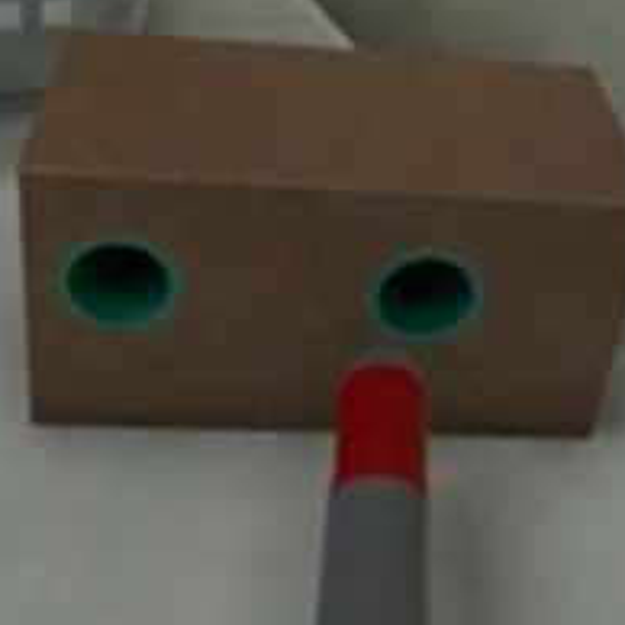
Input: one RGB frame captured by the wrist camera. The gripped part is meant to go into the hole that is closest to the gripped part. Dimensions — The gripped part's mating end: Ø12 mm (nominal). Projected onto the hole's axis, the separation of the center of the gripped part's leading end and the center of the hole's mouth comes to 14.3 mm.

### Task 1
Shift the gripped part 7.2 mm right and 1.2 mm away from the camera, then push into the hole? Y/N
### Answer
No. Swing the gripped part's back end 6° right and 5° away from the camera, pivoting on its leading end. Then make that move, and guide it straight in.
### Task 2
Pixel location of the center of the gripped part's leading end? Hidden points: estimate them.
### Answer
[384, 365]
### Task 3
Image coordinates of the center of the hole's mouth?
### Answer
[425, 297]
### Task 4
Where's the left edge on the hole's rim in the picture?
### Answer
[378, 304]
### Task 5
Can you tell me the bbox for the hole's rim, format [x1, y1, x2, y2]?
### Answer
[377, 259, 473, 334]
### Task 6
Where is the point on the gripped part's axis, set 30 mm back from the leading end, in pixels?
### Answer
[376, 535]
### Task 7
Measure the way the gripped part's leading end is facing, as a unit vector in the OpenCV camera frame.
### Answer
[0.01, -0.46, 0.89]
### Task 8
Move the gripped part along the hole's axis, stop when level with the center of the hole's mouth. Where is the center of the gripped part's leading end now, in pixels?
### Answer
[376, 298]
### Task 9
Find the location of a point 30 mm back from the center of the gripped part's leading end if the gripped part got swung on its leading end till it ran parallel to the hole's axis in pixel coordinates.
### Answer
[404, 547]
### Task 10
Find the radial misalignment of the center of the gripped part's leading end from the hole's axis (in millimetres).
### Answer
7.3 mm
